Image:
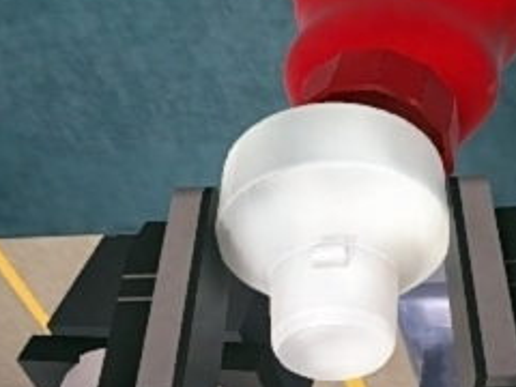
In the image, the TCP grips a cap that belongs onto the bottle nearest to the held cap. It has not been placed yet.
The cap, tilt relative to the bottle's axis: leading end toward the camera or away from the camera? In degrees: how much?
4 degrees toward
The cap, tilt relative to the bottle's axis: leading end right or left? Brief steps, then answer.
Leading end at (334, 181)
30 mm back along its center line: (333, 322)
If it were straight, that would be at (293, 305)
The difference has a component of 43.9 px right
At about 6.28 px/mm, that's 43.9 / 6.28 = 7.0 mm
Its rear end leans asin(7.0 / 30) = 13° that way, so its leading end points left
So: left
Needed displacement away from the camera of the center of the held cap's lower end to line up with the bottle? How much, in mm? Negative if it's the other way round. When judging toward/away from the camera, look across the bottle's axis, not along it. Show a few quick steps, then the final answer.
Leading end at (334, 181), bottle at (368, 154)
Gap along the axis ≈ 14.2 mm
Pushed straight on, it lands at (349, 135)
Its miss has a component of 12.3 px toward the camera
Scale that way ≈ 3.72 px/mm
Offset = 12.3 / 3.72 = 3.3 mm
So: 3.3
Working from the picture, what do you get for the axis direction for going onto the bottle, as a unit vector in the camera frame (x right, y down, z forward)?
[0.19, -0.59, 0.78]
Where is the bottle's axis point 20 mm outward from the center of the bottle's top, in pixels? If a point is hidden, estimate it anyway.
(349, 222)
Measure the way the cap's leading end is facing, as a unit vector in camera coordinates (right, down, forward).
[-0.02, -0.70, 0.72]
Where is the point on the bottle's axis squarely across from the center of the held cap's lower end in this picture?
(355, 200)
